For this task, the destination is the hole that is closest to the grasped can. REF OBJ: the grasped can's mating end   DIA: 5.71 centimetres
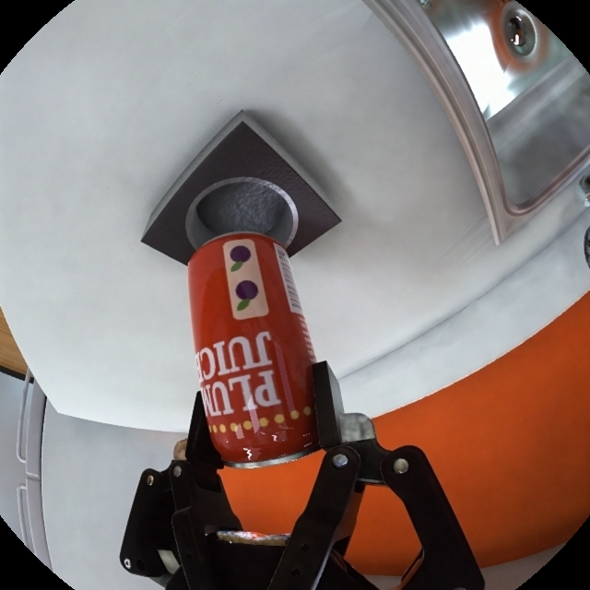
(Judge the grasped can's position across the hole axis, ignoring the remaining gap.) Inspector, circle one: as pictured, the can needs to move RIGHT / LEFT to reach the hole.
Right
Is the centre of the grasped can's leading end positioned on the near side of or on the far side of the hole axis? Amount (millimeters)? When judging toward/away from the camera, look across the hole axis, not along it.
Far side, 14.0 mm
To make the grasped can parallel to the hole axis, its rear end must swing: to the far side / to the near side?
Near side
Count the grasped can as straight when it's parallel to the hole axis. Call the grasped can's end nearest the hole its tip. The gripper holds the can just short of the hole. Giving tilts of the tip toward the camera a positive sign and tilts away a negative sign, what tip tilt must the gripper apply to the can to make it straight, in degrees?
-13.1°
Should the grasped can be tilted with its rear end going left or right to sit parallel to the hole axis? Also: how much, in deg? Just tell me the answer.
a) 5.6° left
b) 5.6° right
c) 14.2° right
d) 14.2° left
a
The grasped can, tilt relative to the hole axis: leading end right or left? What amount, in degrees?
Left, 5.6°
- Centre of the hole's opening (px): (242, 227)
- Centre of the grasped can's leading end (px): (236, 257)
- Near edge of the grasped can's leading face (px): (235, 230)
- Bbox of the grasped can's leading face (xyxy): [193, 229, 278, 278]
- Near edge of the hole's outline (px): (241, 181)
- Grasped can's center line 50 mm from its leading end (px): (251, 342)
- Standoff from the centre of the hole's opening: 9.1 mm
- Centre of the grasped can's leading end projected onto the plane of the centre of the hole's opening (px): (236, 246)
